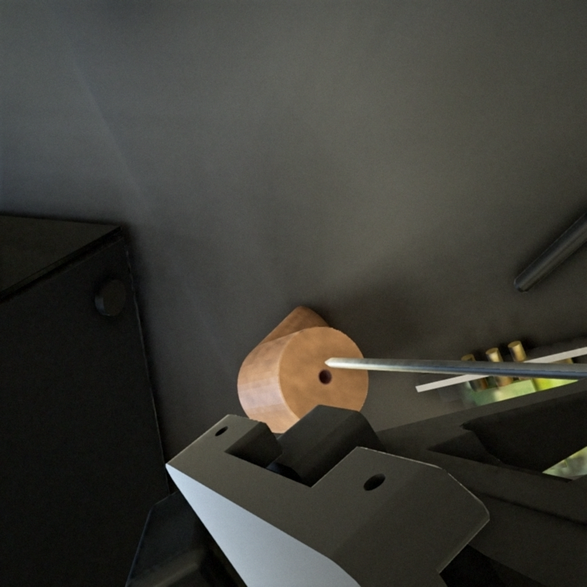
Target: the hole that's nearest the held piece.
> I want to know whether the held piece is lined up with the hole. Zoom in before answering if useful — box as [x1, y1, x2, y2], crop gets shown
[280, 310, 380, 410]
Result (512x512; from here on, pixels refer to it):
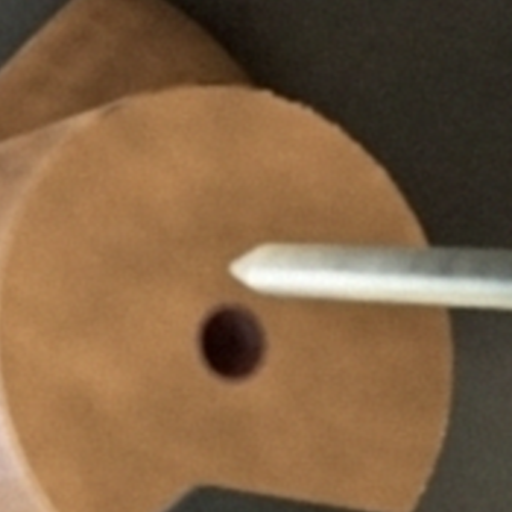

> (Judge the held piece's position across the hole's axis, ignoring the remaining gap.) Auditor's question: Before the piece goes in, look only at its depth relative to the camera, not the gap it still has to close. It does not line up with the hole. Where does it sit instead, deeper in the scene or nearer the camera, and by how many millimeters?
Nearer the camera, 1.4 mm

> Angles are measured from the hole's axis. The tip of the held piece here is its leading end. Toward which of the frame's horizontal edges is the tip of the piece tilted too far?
Toward the top edge

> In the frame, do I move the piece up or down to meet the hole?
down

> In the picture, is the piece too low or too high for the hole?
It's too high in the picture.

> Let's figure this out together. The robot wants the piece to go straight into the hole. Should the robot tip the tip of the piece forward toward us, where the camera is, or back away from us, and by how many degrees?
Forward toward us, 3 degrees.

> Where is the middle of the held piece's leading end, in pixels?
(234, 268)

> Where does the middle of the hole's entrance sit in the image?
(231, 343)

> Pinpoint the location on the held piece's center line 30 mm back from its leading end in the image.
(427, 276)

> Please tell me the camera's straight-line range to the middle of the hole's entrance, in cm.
29.5 cm

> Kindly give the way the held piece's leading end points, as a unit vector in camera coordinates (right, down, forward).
[-0.43, 0.07, 0.90]

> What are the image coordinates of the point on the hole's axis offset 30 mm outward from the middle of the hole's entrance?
(426, 302)

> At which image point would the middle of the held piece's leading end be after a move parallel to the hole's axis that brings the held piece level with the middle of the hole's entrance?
(201, 276)
